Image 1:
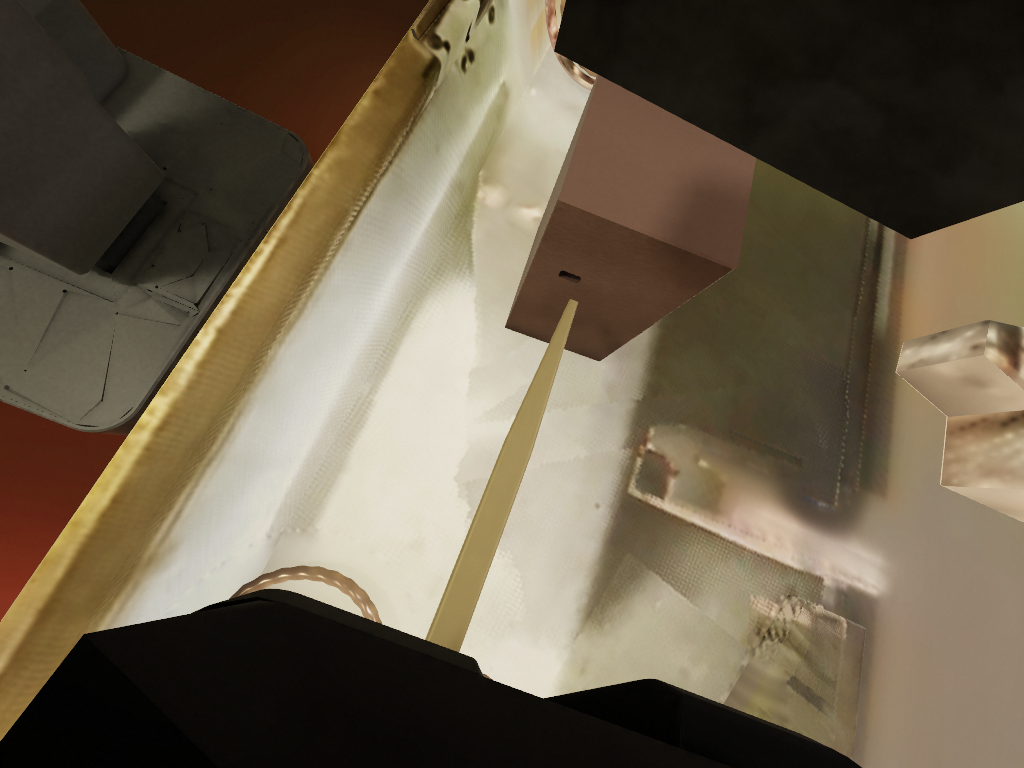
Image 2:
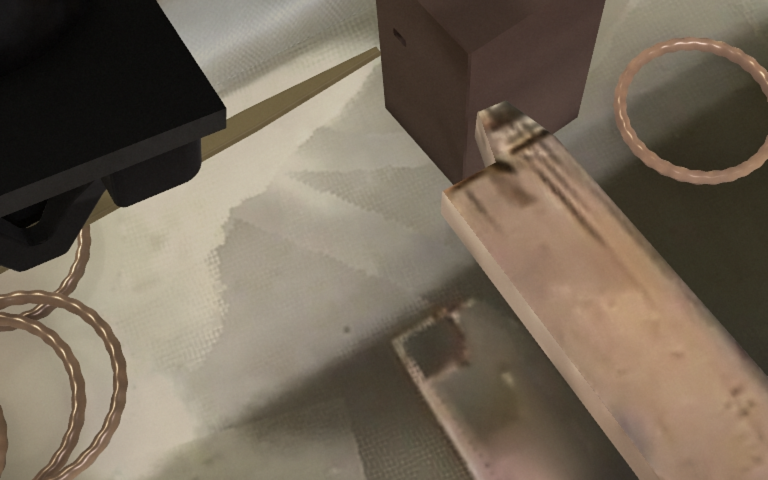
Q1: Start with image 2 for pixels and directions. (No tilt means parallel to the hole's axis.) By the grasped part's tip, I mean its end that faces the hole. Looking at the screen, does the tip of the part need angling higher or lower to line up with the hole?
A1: Higher
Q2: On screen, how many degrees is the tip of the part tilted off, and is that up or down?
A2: 4°, down
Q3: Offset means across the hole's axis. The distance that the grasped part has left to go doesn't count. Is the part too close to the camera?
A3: Yes.
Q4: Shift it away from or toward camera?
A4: Away
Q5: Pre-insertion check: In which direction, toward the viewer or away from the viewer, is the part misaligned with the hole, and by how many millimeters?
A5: Toward the viewer, 4.6 mm
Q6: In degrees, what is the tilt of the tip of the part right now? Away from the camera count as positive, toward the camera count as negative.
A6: -2°
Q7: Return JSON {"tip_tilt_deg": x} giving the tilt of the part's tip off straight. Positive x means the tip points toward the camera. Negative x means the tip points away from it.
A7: {"tip_tilt_deg": 2}
